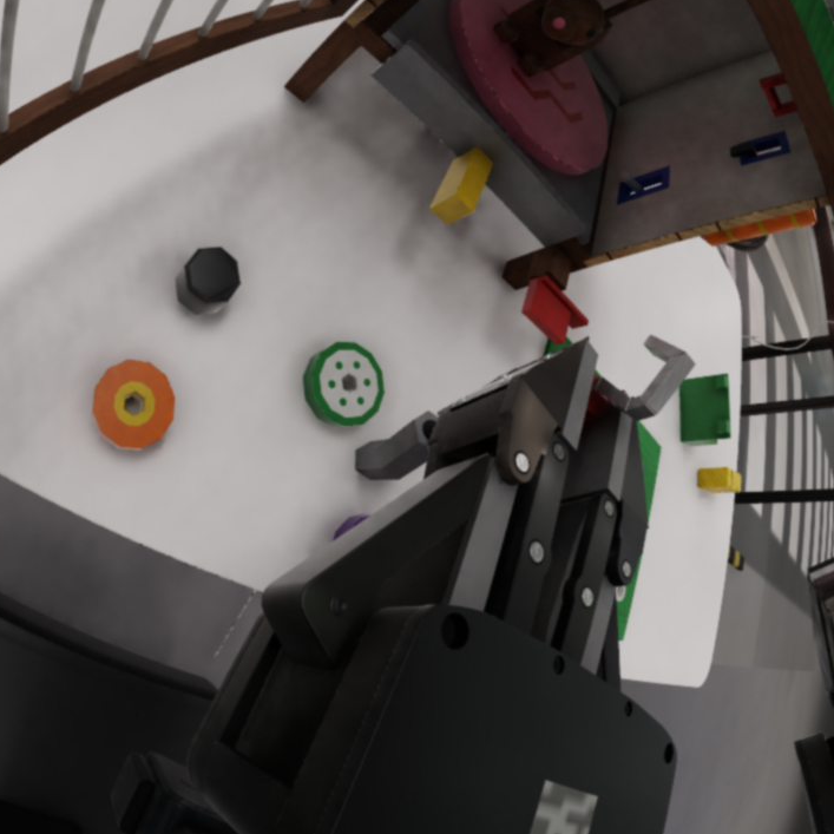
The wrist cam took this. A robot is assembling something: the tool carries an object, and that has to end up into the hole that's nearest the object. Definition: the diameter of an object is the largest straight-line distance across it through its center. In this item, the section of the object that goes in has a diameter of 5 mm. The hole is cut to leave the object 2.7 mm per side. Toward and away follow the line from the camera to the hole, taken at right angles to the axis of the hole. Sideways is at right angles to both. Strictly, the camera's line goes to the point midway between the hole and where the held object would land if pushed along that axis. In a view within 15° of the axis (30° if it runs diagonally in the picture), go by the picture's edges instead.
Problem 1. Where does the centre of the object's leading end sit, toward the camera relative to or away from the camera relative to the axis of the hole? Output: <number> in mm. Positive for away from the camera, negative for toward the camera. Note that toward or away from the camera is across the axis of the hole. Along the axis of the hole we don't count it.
-9

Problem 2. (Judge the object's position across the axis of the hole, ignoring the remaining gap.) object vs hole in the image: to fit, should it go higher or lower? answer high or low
high

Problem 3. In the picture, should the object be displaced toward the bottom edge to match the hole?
No

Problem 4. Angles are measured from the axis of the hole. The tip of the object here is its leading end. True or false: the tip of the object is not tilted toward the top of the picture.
False

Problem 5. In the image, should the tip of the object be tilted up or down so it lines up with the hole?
down
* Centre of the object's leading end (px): (429, 448)
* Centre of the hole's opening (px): (433, 431)
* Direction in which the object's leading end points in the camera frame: [-0.71, 0.25, 0.66]
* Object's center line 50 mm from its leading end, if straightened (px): (522, 386)
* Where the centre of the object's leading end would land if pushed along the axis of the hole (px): (426, 451)
